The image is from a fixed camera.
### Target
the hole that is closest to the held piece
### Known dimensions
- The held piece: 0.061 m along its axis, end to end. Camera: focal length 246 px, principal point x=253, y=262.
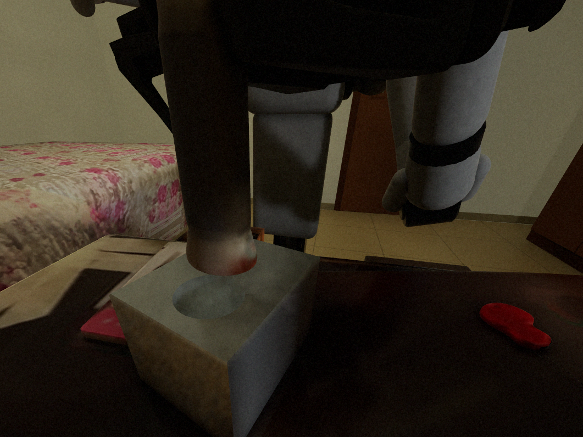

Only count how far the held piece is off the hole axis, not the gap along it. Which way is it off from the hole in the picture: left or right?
Right

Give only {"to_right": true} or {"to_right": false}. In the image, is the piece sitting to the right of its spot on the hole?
{"to_right": true}

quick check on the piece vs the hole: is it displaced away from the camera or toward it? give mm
toward the camera, 2 mm

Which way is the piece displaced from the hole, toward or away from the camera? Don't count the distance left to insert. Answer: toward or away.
toward

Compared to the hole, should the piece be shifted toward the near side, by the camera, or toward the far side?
Toward the far side, 2 mm.
